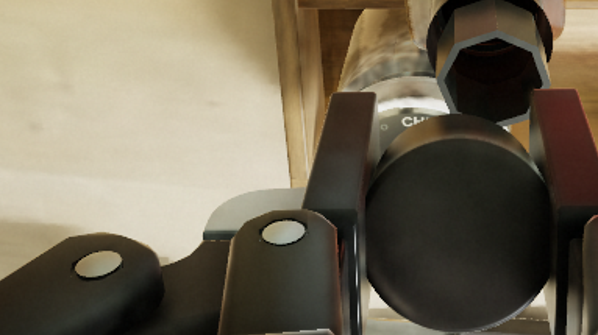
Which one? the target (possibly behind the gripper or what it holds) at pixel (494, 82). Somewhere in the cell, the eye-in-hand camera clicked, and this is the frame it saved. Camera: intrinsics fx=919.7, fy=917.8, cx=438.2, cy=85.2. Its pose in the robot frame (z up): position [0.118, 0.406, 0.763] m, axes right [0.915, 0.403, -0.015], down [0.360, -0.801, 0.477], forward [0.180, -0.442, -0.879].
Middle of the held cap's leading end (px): [455, 196]
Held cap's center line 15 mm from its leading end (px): [457, 227]
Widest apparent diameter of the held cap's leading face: 170 px
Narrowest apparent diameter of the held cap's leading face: 163 px
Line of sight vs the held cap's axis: 16°
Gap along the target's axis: 36.8 mm
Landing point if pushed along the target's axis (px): [455, 83]

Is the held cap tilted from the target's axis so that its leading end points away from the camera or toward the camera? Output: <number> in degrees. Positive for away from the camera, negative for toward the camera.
19

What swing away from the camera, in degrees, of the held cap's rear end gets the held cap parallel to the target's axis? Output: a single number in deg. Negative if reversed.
19

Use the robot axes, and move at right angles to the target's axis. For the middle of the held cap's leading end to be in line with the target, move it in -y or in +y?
+y

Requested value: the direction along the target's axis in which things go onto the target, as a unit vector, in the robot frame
[0.00, 0.00, -1.00]

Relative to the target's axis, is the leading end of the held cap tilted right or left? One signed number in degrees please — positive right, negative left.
-1

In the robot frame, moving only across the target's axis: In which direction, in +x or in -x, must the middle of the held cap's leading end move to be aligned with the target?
+x

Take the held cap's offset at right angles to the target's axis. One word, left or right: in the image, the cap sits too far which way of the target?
left

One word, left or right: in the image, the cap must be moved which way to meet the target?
right

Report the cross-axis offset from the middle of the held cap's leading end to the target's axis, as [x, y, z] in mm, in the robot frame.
[6.5, 3.2, 0.0]
